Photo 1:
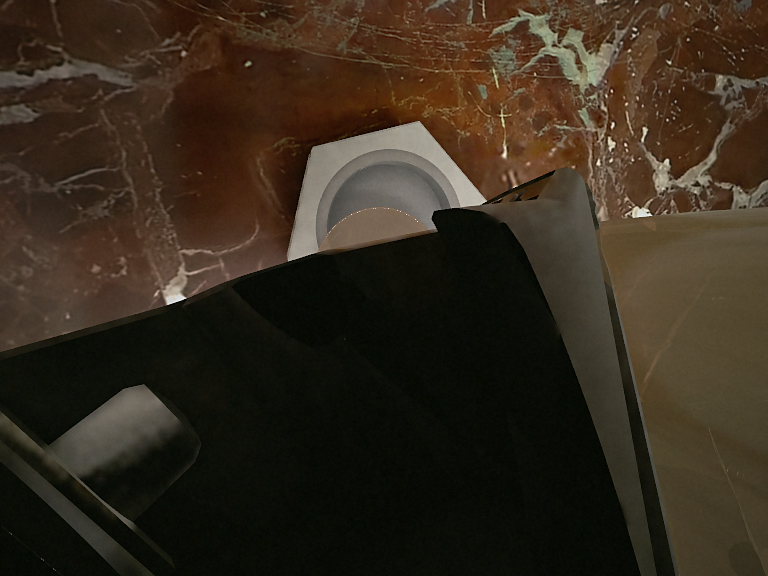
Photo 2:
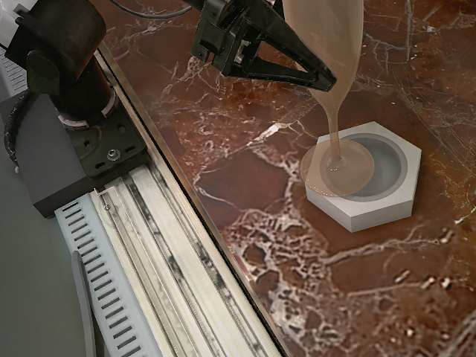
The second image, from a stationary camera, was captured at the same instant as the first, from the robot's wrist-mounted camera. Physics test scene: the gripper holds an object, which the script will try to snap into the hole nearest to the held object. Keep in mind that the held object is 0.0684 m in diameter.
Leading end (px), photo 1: [380, 273]
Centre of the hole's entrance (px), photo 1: [392, 228]
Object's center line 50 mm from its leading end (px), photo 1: [408, 289]
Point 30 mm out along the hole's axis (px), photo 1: [410, 230]
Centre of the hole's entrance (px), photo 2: [362, 166]
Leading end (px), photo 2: [336, 167]
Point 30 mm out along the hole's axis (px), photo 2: [362, 146]
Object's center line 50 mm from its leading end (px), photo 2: [333, 132]
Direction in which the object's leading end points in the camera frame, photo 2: [0.19, 0.60, 0.78]
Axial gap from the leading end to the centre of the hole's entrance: 5.5 mm
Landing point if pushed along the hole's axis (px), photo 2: [337, 171]
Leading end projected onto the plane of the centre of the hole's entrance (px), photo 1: [377, 272]
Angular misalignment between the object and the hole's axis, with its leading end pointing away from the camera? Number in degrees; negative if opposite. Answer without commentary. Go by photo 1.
+1
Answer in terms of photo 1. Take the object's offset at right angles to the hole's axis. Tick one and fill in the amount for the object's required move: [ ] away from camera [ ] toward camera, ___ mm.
Away from camera, 1.3 mm
